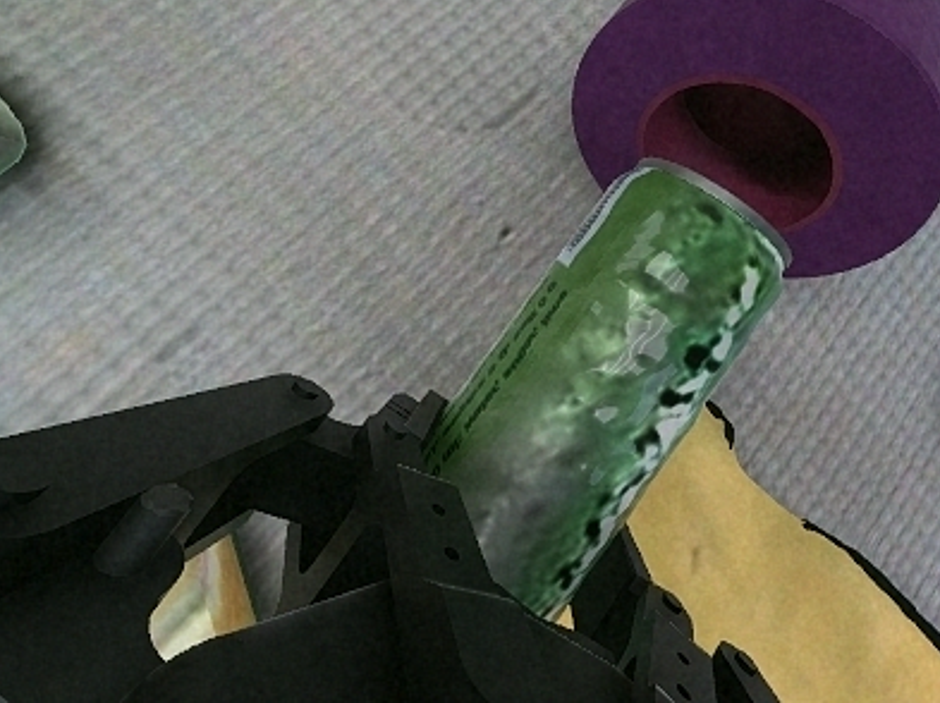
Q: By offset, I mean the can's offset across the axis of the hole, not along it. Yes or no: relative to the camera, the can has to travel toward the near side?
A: No

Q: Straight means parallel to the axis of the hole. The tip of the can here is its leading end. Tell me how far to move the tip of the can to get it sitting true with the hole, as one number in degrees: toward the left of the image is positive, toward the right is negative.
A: 11°

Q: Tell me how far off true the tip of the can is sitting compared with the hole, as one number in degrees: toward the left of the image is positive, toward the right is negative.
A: -11°

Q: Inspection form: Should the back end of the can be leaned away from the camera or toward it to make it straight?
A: The back end should be leaned 25° toward the camera.
